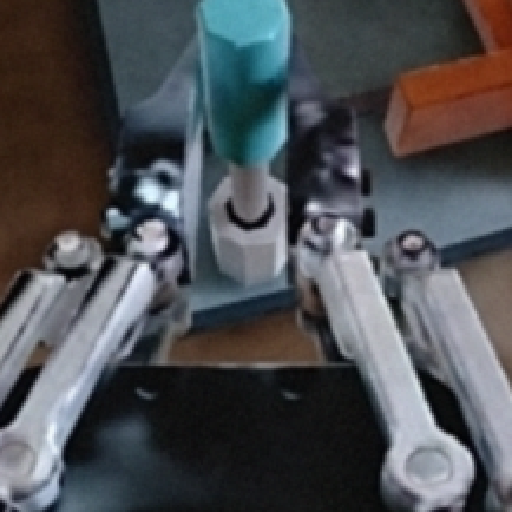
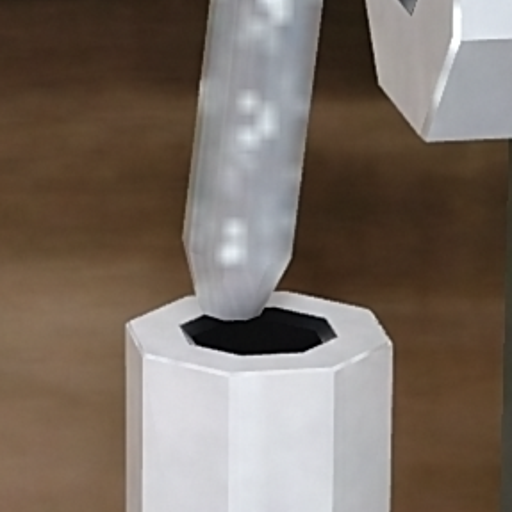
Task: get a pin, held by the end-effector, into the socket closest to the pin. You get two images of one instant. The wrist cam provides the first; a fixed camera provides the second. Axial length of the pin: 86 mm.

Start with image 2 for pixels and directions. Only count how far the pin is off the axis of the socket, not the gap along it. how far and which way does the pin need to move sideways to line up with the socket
2.6 mm right
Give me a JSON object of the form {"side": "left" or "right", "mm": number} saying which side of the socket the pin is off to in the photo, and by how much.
{"side": "left", "mm": 2.6}
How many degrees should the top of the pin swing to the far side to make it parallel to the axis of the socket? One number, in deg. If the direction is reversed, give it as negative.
0
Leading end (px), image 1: (250, 214)
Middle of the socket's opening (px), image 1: (250, 207)
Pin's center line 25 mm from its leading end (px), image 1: (248, 168)
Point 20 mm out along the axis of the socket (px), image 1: (249, 178)
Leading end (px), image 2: (228, 312)
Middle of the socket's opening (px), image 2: (258, 331)
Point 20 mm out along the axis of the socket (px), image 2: (260, 111)
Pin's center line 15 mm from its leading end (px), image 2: (248, 149)
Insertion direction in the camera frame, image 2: [0.01, 0.95, 0.31]
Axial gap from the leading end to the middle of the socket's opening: 1.7 mm
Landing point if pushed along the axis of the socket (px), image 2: (228, 330)
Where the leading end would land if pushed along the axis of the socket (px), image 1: (250, 216)
